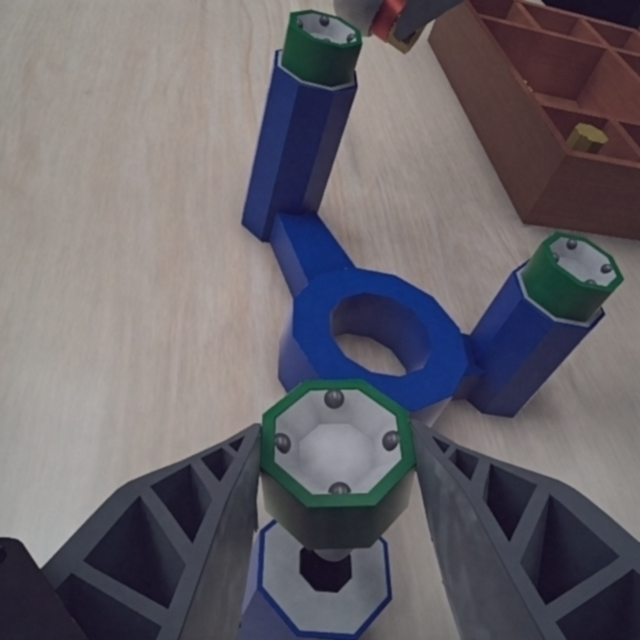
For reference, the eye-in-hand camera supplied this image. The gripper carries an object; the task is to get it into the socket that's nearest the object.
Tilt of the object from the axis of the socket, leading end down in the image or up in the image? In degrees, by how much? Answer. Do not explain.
down, 3 degrees
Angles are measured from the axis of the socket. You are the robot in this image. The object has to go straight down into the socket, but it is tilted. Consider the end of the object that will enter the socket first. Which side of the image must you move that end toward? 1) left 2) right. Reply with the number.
1
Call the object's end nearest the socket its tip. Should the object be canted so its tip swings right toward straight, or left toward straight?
Left
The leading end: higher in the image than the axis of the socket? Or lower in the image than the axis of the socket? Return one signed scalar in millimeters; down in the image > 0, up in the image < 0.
-1
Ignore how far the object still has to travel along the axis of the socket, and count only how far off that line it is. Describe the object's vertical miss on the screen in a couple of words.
Too far up
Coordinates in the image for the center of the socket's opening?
(325, 564)
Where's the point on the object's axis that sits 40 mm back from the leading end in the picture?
(336, 451)
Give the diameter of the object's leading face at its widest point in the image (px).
42 px
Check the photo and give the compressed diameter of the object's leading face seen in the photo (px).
40 px
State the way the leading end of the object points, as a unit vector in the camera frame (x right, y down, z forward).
[0.00, 0.72, 0.69]
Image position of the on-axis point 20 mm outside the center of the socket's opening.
(347, 533)
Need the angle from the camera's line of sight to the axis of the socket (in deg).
26 degrees
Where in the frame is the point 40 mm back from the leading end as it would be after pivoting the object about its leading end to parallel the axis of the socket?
(386, 464)
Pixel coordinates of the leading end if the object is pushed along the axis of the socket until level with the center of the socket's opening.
(320, 561)
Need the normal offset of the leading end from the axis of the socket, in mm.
2 mm
